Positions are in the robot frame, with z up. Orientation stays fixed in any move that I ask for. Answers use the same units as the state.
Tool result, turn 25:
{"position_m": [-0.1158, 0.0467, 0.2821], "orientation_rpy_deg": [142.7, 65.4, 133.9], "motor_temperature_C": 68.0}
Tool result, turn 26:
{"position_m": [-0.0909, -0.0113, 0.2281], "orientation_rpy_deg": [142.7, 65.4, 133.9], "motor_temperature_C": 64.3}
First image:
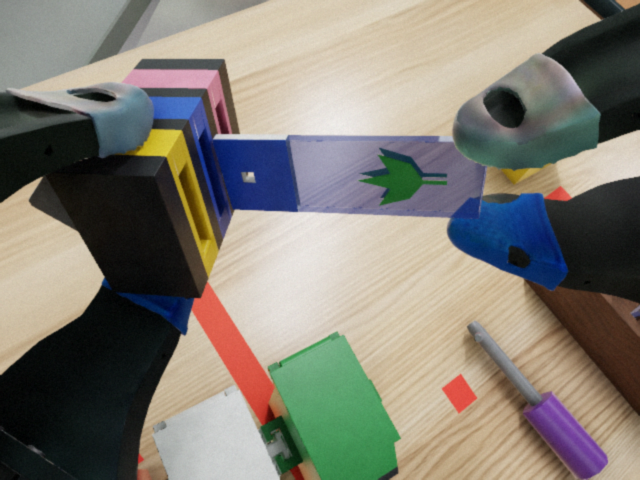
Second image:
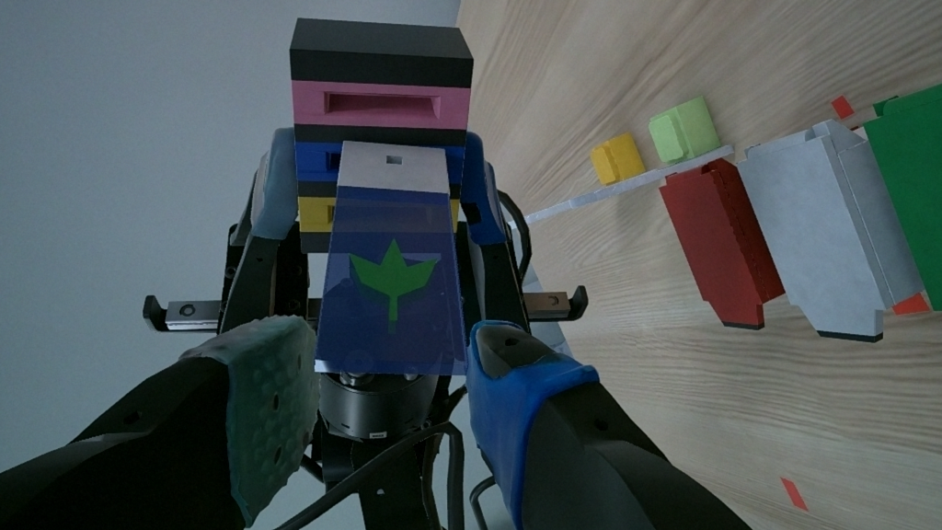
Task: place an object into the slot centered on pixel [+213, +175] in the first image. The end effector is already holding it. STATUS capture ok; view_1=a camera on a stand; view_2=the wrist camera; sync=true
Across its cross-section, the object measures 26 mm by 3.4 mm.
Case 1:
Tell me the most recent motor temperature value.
64.3 C
